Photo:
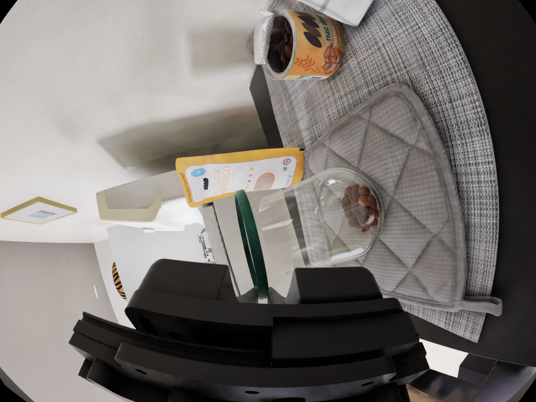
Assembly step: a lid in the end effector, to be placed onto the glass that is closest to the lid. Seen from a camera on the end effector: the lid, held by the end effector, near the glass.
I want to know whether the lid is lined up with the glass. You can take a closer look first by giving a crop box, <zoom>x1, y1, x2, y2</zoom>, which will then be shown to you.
<zoom>180, 140, 340, 300</zoom>
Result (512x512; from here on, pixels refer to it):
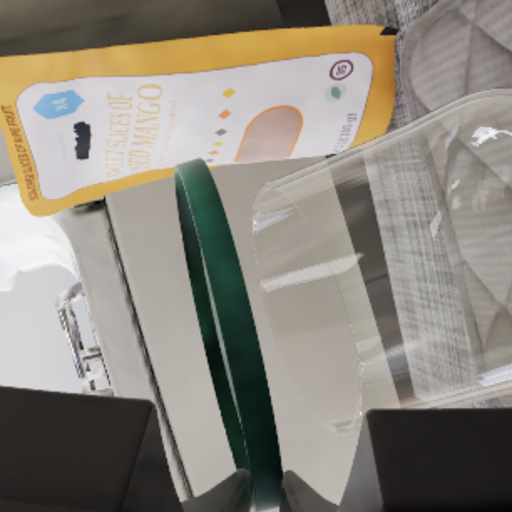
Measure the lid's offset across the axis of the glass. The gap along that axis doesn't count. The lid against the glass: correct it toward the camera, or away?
away
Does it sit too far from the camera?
No.
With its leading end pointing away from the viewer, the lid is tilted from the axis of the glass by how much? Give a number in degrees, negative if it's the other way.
-6
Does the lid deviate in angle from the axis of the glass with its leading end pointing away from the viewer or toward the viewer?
toward
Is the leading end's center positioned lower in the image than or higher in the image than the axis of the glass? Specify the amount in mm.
lower, 0.4 mm
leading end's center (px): (235, 333)
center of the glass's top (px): (298, 311)
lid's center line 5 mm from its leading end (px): (215, 337)
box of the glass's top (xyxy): [249, 182, 360, 436]
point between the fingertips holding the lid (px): (263, 483)
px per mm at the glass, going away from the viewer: 1.1
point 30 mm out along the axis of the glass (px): (189, 345)
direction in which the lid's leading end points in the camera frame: [0.96, -0.19, 0.19]
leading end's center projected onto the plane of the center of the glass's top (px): (302, 311)
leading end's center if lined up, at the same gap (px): (231, 332)
